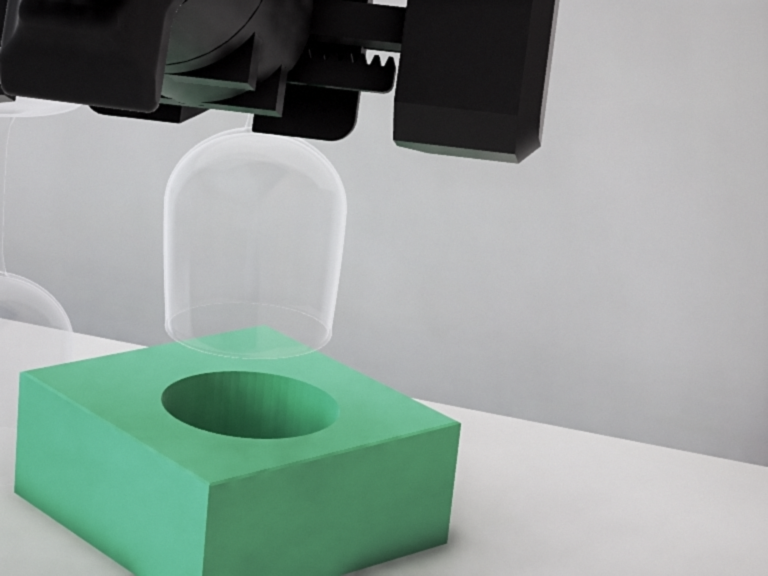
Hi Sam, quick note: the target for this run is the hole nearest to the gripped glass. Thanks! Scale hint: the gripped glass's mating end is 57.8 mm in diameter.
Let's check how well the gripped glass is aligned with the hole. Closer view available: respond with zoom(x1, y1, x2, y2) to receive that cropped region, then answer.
zoom(50, 50, 500, 500)
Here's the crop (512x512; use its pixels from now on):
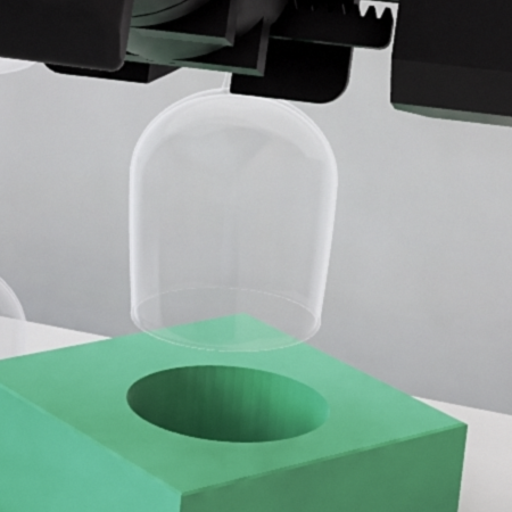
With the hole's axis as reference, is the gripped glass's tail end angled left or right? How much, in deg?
Left, 1°
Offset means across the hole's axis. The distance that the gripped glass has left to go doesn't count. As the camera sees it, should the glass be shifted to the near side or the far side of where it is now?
the near side
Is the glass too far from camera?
Yes
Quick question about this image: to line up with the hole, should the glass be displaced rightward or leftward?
It should be displaced rightward.
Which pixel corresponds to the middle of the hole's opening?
[228, 402]
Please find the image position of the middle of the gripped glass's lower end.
[225, 319]
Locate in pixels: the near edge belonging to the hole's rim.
[225, 441]
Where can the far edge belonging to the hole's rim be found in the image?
[231, 366]
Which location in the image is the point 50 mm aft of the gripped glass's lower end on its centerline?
[236, 151]
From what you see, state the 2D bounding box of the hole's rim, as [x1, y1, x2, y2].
[126, 365, 329, 442]
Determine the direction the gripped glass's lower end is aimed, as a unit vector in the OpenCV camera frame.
[-0.08, 0.94, 0.32]
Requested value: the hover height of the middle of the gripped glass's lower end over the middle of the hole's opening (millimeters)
24 mm
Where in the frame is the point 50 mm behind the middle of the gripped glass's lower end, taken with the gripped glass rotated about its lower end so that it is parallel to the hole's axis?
[239, 151]
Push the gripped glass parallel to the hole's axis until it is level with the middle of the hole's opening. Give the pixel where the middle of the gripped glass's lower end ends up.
[219, 395]
